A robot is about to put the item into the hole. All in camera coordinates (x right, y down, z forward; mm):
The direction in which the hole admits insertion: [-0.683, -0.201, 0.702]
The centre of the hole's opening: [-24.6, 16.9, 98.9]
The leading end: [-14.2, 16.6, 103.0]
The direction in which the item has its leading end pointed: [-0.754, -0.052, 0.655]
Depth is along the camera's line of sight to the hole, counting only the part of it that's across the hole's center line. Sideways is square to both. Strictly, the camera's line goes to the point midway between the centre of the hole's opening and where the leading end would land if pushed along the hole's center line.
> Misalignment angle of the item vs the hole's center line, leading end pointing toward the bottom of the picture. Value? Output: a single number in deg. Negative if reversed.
10

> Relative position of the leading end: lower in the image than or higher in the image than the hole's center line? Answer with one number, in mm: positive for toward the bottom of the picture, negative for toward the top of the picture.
-6

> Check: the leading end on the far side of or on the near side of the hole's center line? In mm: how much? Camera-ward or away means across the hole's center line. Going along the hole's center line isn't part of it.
8 mm to the far side
